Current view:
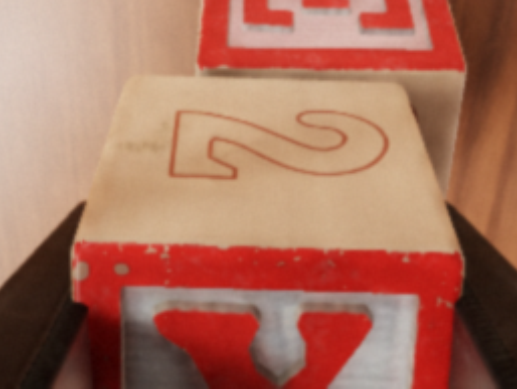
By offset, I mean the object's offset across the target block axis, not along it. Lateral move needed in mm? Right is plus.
7 mm

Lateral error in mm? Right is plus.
-7 mm

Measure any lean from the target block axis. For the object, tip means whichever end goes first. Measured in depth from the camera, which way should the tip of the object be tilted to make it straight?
Toward the camera

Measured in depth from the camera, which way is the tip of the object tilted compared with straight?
Away from the camera
